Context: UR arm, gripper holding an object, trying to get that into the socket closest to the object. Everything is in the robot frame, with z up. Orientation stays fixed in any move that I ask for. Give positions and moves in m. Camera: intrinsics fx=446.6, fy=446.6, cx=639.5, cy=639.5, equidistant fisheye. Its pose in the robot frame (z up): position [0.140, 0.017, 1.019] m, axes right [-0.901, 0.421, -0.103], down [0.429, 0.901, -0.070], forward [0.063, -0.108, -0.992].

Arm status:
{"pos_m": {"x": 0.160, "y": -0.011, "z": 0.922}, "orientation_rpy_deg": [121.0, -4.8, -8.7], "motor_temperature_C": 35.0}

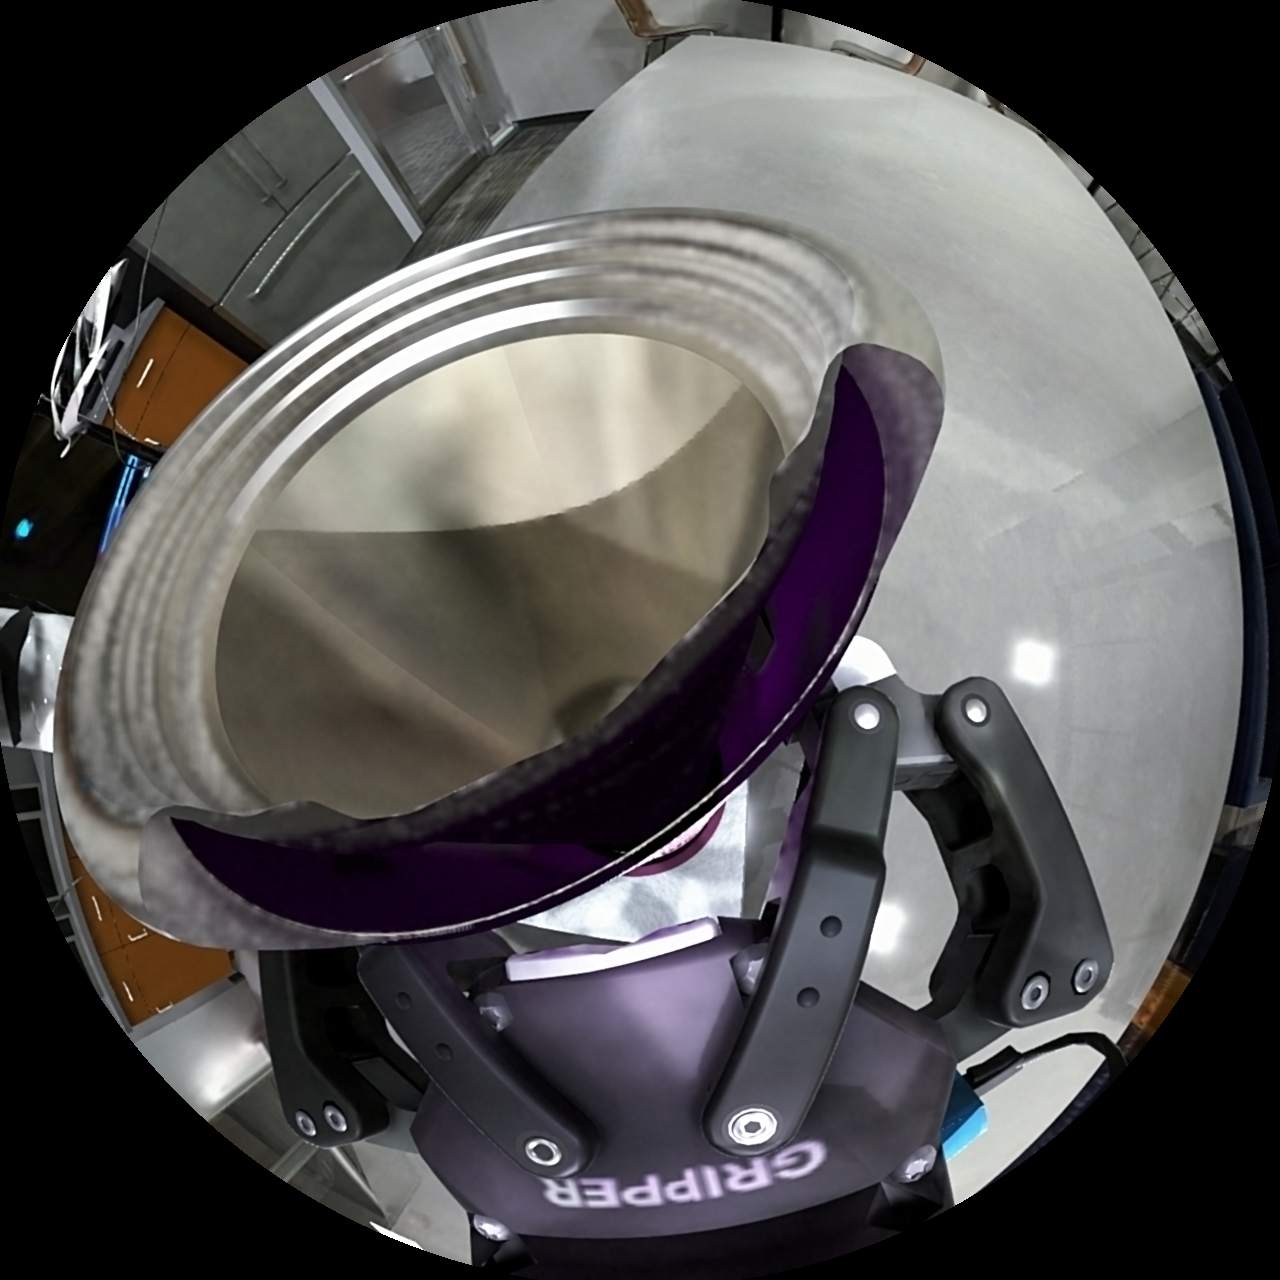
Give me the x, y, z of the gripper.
{"x": 0.160, "y": -0.011, "z": 0.922}

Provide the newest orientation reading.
[121.0, -4.8, -8.7]

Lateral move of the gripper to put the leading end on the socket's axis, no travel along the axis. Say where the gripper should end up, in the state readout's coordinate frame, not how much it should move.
{"x": 0.162, "y": -0.014, "z": 0.921}

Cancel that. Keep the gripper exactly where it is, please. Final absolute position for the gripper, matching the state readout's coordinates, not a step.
{"x": 0.160, "y": -0.011, "z": 0.922}
